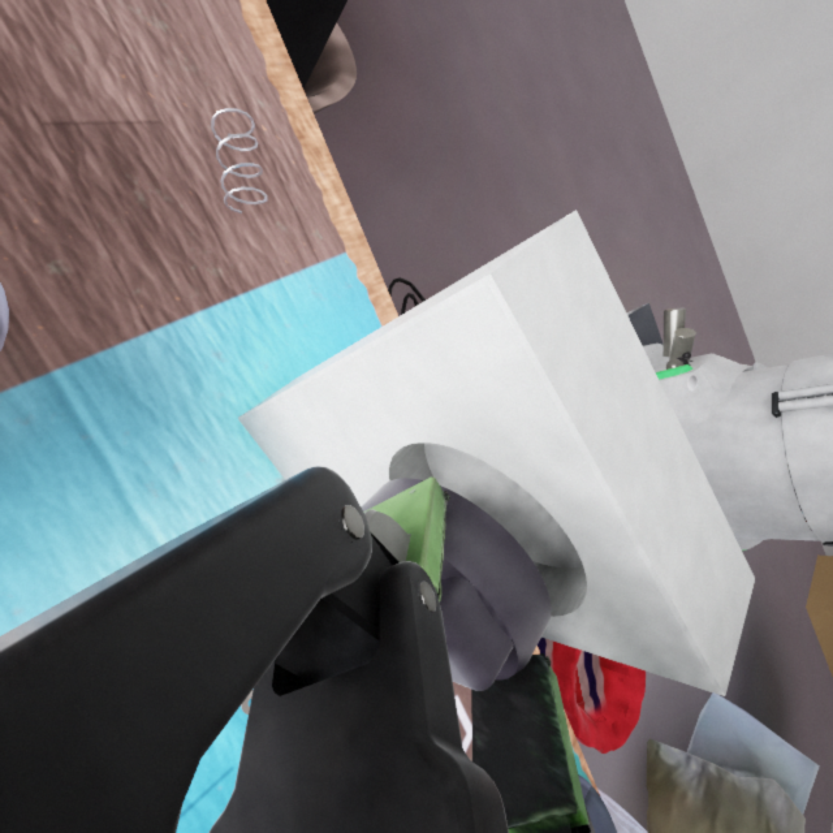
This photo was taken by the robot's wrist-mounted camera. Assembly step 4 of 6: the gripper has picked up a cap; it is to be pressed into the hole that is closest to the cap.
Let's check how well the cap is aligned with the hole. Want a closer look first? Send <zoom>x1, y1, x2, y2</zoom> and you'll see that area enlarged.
<zoom>320, 370, 740, 790</zoom>
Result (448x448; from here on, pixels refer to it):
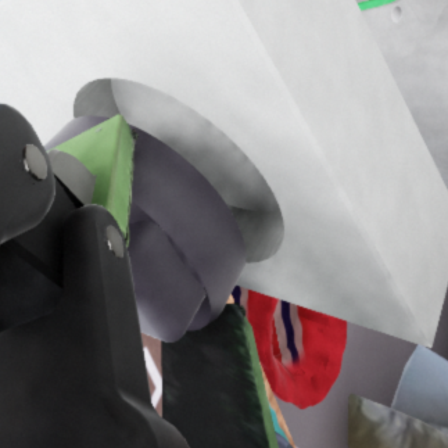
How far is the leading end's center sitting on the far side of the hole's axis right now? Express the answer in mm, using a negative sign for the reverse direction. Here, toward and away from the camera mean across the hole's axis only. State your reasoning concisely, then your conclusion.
Leading end at (143, 201), hole at (164, 174)
Gap along the axis ≈ 3.1 mm
Pushed straight in, it lands at (149, 193)
Its miss has a component of 24.5 px farther from the camera
Scale that way ≈ 1.59 px/mm
Offset = 24.5 / 1.59 = 15.4 mm
Answer: 15.4
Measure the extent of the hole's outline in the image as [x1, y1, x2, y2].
[73, 77, 284, 263]
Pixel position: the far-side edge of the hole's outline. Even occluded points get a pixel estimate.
(136, 210)
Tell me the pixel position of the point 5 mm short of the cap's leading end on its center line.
(133, 214)
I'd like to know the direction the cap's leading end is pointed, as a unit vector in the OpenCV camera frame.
[0.60, -0.53, 0.60]
